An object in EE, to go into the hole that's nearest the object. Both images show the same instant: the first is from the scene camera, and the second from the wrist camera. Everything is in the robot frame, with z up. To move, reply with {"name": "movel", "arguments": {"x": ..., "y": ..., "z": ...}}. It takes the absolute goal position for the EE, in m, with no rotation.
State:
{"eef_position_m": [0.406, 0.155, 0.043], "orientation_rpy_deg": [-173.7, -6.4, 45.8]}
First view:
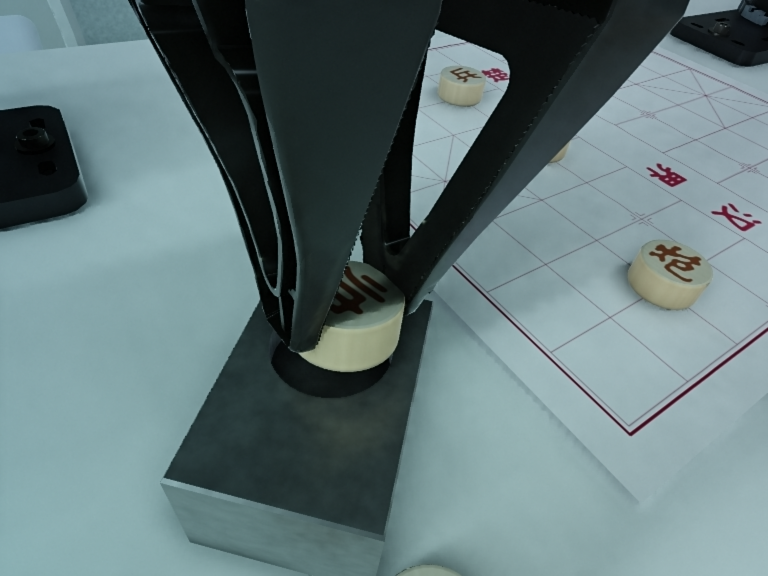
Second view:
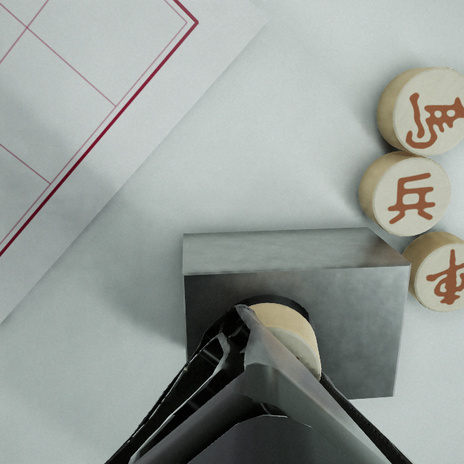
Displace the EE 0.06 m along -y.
{"name": "movel", "arguments": {"x": 0.406, "y": 0.095, "z": 0.043}}
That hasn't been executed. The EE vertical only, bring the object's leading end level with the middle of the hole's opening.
{"name": "movel", "arguments": {"x": 0.406, "y": 0.155, "z": 0.038}}
